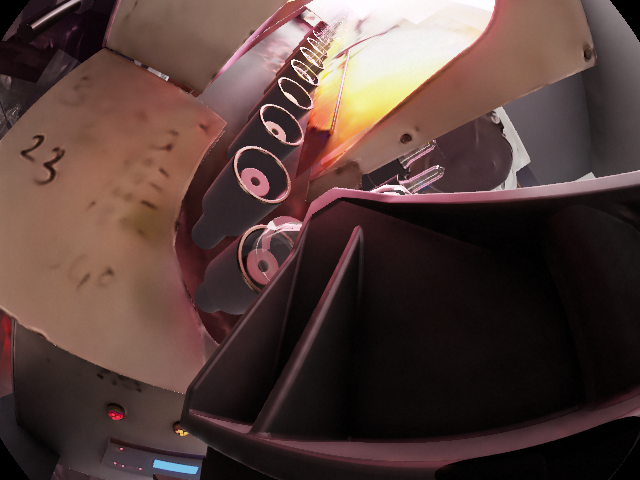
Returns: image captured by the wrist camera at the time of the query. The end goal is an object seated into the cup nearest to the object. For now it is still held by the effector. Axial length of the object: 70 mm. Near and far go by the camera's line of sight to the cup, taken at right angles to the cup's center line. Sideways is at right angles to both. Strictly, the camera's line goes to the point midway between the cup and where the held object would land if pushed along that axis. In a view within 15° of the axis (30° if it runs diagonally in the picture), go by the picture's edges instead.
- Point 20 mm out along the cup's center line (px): (298, 246)
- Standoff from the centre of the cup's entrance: 8 mm
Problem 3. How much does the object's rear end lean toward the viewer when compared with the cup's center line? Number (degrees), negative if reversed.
2
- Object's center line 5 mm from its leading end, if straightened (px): (281, 256)
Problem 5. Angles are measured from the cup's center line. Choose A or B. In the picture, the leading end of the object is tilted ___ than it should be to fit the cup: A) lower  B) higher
B
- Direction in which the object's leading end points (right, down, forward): [-0.70, 0.30, 0.65]
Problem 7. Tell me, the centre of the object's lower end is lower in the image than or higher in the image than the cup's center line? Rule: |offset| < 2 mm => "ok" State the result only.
ok
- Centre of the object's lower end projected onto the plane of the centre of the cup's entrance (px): (265, 265)
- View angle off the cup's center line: 40°
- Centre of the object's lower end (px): (274, 259)
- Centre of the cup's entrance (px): (273, 260)
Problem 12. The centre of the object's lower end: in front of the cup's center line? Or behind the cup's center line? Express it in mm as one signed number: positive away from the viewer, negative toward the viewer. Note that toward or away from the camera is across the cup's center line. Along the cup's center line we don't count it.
-5
